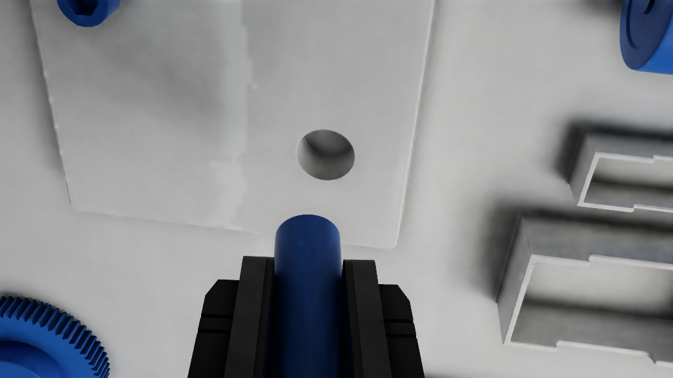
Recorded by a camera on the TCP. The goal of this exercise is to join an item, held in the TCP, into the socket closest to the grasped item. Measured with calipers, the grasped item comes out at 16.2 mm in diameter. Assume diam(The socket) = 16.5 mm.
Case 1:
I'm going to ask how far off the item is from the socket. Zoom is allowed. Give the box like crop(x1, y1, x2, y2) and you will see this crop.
crop(140, 8, 510, 378)
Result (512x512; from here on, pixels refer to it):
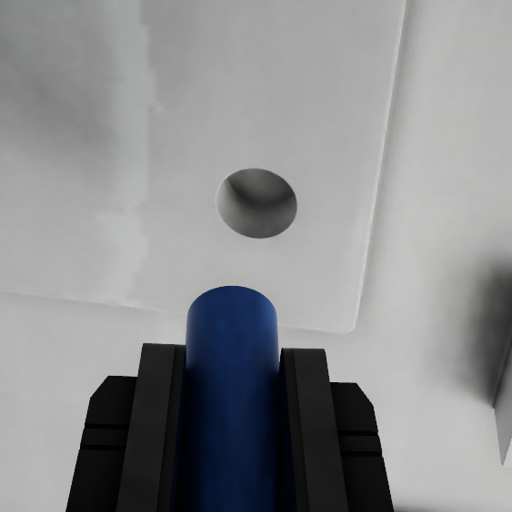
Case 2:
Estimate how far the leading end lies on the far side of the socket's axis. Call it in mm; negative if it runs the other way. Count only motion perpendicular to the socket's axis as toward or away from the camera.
4
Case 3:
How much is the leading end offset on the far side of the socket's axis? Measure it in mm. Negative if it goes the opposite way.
4
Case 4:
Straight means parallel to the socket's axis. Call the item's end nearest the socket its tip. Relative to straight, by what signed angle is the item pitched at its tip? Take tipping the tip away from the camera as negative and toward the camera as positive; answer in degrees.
+2.0°
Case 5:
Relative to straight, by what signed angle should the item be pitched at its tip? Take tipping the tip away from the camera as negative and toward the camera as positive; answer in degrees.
-2.0°
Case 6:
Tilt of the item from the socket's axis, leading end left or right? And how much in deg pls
left, 9.0°
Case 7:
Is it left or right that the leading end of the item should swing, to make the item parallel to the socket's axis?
right
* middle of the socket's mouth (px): [256, 204]
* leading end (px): [232, 318]
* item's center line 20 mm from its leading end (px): [231, 401]
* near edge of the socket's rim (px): [264, 170]
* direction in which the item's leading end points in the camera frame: [-0.03, -0.61, 0.79]
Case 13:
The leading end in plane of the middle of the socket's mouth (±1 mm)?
no
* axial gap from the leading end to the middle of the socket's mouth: 33 mm
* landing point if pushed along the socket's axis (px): [256, 220]
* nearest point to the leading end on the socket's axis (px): [231, 300]
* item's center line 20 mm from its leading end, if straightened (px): [213, 394]
